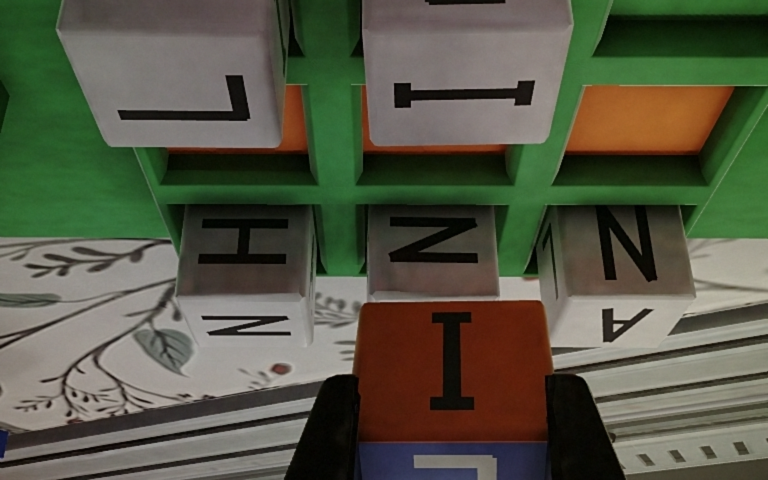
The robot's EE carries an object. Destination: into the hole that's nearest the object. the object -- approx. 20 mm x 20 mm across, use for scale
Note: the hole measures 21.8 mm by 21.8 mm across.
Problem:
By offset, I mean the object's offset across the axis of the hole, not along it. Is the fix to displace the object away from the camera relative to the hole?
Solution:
Yes

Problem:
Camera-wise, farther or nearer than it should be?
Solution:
Nearer

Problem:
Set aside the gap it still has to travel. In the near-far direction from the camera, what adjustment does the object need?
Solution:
Move it farther from the camera.

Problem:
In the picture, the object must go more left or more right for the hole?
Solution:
More left

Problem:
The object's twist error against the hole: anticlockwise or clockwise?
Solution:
The twist error is anticlockwise.

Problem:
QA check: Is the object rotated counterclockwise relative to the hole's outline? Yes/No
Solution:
Yes

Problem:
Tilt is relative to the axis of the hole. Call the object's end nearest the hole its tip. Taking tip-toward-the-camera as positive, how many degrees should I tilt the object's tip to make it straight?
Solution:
26 degrees

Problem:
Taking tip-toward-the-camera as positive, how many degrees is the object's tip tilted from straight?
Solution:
-26 degrees

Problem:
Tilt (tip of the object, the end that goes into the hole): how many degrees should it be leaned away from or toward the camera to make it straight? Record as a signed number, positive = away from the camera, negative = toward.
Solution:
-26°
